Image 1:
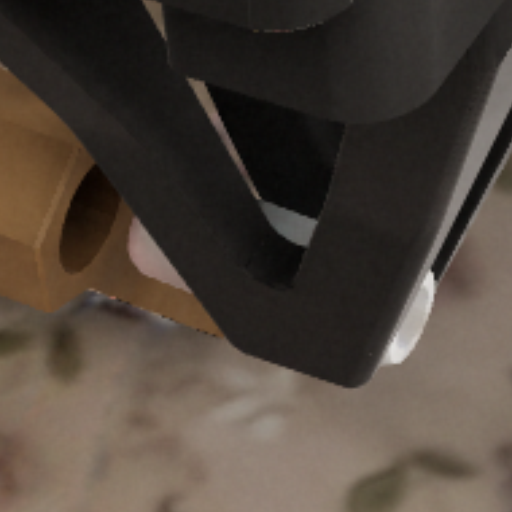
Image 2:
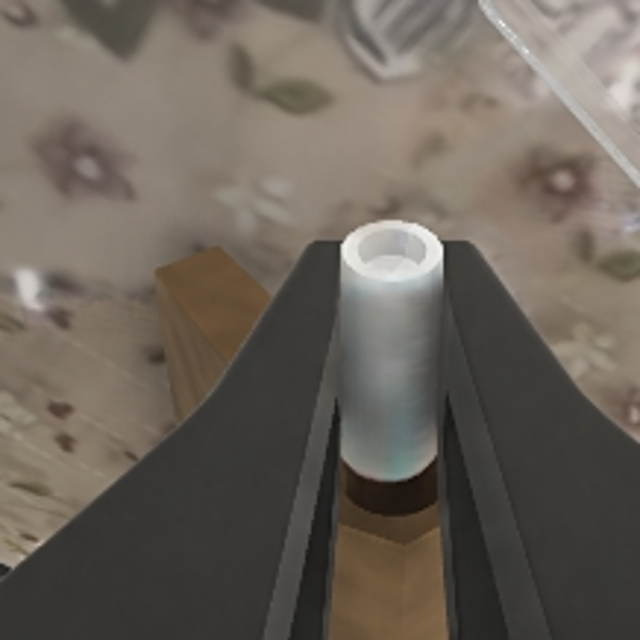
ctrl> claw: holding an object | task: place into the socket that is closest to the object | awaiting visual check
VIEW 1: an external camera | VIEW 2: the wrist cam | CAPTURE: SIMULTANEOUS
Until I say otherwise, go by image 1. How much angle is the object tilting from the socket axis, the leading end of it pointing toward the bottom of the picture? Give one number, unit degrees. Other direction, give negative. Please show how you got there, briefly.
Leading end at (151, 218)
20 mm back along its center line: (334, 288)
If it were straight, that would be at (335, 286)
The difference has a component of 1.7 px toward the bottom of the picture
At about 10.52 px/mm, that's 1.7 / 10.52 = 0.2 mm
Its back end leans asin(0.2 / 20) = 1° that way, so its leading end points toward the top of the picture
=> -1
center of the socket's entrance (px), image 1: (91, 215)
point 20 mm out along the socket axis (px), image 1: (271, 282)
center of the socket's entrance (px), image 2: (393, 474)
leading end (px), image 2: (387, 450)
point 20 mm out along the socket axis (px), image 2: (396, 350)
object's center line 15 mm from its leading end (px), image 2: (390, 352)
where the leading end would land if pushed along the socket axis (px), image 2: (387, 487)
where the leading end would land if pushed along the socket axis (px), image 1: (94, 196)
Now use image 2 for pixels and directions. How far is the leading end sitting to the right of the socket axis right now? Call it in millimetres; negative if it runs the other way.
-0.7
